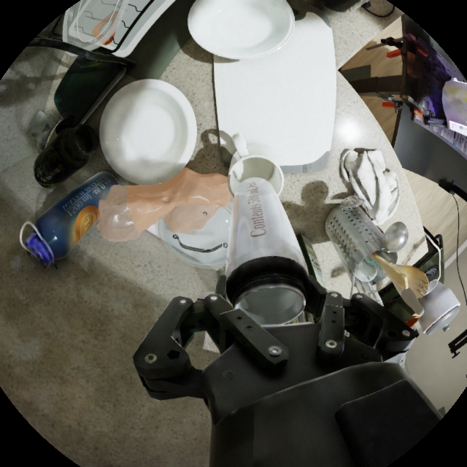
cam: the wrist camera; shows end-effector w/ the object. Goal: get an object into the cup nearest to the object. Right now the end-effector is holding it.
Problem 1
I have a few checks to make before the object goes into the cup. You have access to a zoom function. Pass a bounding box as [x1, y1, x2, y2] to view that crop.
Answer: [150, 120, 360, 330]
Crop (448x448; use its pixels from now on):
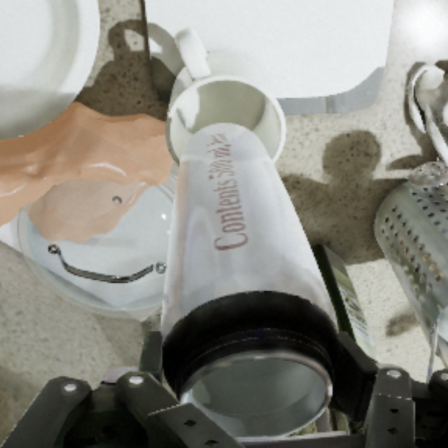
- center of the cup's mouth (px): (226, 133)
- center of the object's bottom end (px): (224, 165)
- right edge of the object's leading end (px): (267, 159)
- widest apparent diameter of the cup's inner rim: 111 px
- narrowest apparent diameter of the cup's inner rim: 102 px
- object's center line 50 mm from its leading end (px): (228, 192)
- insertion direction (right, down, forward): [0.05, -0.59, 0.80]
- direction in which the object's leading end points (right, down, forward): [0.04, -0.54, 0.84]
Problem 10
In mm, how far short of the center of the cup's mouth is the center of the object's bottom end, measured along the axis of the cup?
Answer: Hard to tell from this far: about 0 to 17 mm. A closer look would help.
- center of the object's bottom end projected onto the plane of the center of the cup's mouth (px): (223, 163)
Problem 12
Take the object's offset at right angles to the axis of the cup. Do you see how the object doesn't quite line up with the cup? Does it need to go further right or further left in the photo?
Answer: It needs to go further right.
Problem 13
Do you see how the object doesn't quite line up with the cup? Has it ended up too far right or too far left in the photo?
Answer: It's ended up too far left.
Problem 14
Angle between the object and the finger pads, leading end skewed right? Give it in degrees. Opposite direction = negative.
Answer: 2
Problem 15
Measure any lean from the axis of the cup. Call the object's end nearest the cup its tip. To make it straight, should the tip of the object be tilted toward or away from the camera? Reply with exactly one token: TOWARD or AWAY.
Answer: TOWARD
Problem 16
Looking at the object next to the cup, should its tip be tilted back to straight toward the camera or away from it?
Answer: Its tip should be tilted back toward the camera.
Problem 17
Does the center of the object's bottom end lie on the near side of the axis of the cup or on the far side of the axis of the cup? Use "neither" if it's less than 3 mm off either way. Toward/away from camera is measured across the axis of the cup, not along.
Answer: far side
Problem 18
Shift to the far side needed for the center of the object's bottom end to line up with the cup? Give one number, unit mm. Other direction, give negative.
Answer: -25
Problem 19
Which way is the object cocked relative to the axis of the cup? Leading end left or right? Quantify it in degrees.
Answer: left, 1°
